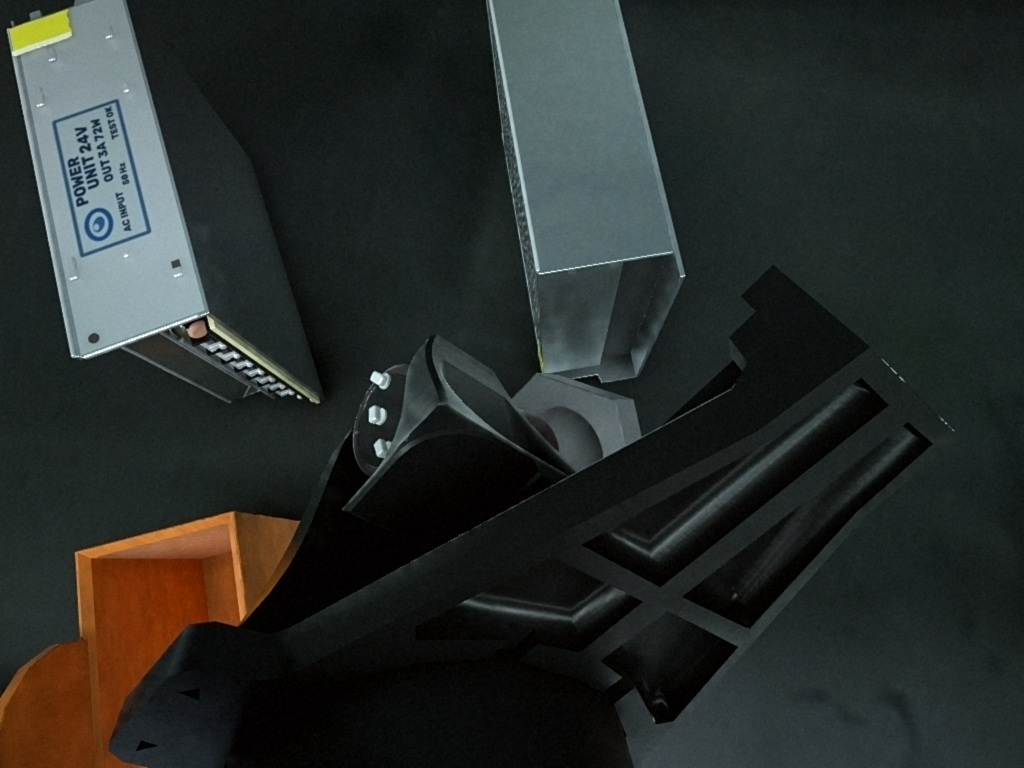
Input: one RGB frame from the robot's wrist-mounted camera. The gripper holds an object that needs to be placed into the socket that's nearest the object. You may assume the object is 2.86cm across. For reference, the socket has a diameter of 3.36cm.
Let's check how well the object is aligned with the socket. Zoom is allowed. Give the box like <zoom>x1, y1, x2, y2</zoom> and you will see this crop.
<zoom>340, 290, 680, 630</zoom>
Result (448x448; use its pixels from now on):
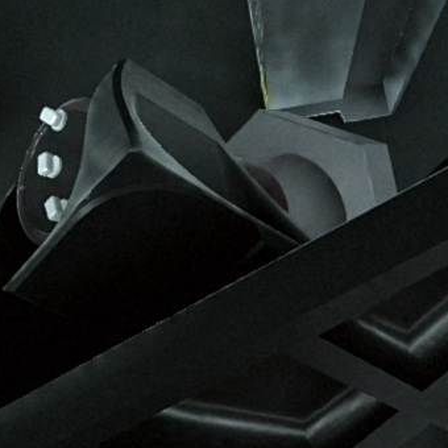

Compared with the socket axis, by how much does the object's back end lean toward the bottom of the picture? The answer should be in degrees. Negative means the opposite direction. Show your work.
Leading end at (241, 228)
50 mm back along its center line: (60, 170)
If it were straight, that would be at (103, 251)
The difference has a component of 89.6 px toward the top of the picture
At about 5.67 px/mm, that's 89.6 / 5.67 = 15.8 mm
Its back end leans asin(15.8 / 50) = 18° that way, so its leading end points toward the bottom of the picture
Answer: -18

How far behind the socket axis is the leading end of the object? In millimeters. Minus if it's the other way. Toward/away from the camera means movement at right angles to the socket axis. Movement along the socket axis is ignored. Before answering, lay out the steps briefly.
Leading end at (241, 228), socket at (279, 223)
Gap along the axis ≈ 13.2 mm
Pushed straight in, it lands at (267, 223)
Its miss has a component of 12.3 px away from the viewer
Scale that way ≈ 3.81 px/mm
Offset = 12.3 / 3.81 = 3.2 mm
Answer: 3.2

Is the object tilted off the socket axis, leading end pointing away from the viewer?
no

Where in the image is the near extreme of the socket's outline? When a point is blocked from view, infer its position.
(346, 212)

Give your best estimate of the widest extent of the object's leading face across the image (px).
129

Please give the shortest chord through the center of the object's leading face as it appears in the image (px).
92

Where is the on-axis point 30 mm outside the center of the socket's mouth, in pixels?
(216, 234)

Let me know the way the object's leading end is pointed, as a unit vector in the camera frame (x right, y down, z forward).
[0.67, 0.30, 0.68]

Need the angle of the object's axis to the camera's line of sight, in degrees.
44
